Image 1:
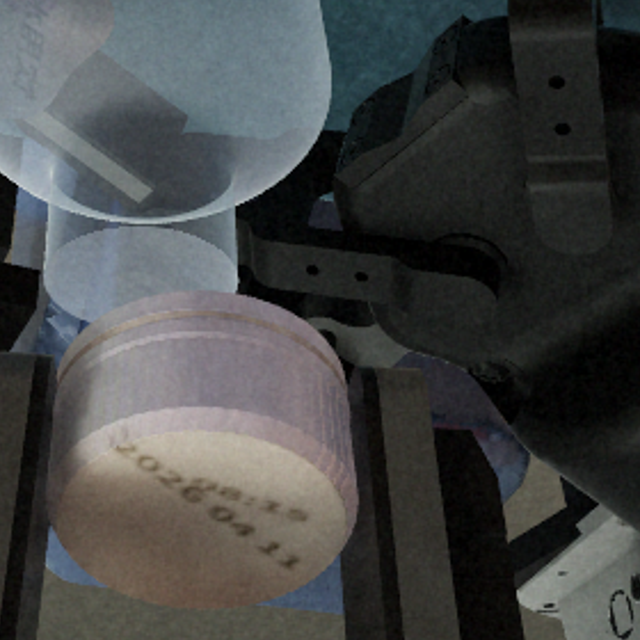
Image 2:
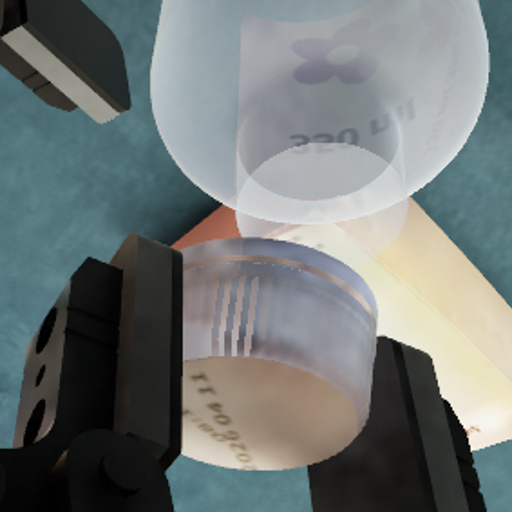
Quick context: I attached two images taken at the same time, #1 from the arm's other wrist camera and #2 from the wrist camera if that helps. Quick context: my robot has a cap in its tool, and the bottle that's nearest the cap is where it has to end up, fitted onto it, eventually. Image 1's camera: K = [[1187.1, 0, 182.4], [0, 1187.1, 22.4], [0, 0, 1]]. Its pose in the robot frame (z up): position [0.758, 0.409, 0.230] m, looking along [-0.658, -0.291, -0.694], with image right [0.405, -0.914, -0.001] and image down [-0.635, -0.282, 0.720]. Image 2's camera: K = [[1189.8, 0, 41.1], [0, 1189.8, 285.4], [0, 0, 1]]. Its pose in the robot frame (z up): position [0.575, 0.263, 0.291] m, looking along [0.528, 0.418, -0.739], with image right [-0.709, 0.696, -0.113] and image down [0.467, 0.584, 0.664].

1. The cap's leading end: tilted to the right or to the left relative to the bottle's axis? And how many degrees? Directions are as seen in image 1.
right, 1.4°

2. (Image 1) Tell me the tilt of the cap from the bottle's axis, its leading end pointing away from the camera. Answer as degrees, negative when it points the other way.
13.1

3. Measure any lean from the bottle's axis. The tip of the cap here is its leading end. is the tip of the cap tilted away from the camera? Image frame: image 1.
yes

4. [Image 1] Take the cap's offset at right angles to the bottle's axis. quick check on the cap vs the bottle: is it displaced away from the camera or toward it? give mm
toward the camera, 7.0 mm

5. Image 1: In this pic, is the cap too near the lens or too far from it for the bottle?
Too near

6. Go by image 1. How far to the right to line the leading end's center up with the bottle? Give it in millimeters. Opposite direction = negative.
-7.4

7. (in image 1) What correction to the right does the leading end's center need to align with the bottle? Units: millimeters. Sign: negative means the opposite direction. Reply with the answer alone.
-7.4

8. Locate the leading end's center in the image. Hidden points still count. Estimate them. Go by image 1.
(200, 392)

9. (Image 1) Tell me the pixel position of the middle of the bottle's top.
(141, 281)

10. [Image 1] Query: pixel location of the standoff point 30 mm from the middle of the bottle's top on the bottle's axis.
(134, 516)

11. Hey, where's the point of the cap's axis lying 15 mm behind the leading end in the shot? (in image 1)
(199, 510)

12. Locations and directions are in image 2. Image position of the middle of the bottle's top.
(320, 211)

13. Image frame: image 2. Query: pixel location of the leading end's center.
(256, 309)

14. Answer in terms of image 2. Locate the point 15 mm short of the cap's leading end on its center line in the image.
(248, 401)

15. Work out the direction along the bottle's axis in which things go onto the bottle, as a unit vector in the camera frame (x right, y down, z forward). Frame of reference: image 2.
[0.11, -0.66, 0.74]

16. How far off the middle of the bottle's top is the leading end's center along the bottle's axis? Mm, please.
18.8 mm

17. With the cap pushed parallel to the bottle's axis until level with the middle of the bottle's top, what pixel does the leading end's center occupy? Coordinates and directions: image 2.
(253, 225)

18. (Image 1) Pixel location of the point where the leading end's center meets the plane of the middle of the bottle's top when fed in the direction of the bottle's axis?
(199, 251)

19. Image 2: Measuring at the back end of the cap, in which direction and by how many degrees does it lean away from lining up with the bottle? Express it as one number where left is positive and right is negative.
+5.9°

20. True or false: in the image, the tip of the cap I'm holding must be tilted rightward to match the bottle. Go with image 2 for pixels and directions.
False
